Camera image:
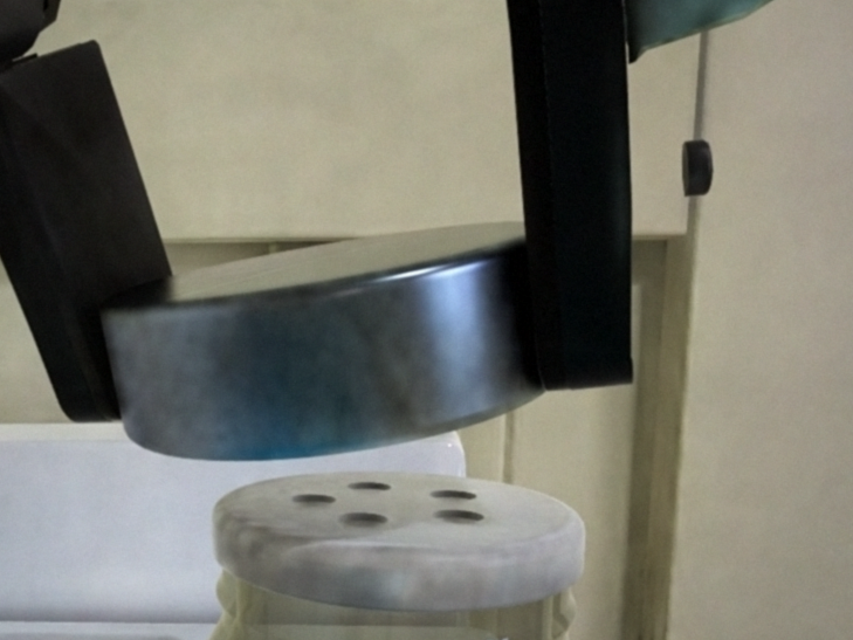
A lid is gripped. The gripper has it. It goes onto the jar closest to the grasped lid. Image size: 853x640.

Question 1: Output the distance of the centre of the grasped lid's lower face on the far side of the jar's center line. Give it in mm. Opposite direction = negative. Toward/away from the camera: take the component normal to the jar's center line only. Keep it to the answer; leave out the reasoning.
-1.9
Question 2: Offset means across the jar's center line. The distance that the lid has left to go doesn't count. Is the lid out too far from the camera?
No
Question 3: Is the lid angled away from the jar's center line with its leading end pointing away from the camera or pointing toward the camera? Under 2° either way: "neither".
away
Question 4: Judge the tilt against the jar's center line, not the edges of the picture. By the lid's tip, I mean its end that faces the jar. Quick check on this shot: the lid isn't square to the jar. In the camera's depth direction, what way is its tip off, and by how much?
Away from the camera, 8°
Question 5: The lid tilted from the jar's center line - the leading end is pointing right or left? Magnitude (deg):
right, 8°
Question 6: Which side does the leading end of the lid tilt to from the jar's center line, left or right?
right
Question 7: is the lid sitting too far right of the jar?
no
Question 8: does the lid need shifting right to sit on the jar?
yes
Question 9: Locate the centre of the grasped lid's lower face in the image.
[334, 393]
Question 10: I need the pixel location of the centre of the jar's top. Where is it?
[390, 502]
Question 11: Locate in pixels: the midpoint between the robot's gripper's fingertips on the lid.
[338, 384]
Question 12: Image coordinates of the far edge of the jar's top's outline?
[385, 469]
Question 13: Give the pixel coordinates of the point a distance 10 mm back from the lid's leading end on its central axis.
[320, 299]
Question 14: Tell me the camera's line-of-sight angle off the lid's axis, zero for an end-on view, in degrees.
77°
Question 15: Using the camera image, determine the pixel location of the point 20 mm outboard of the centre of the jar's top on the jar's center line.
[393, 315]
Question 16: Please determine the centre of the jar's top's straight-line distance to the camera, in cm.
9.6 cm
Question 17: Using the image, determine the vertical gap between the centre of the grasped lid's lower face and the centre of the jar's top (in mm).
11.9 mm
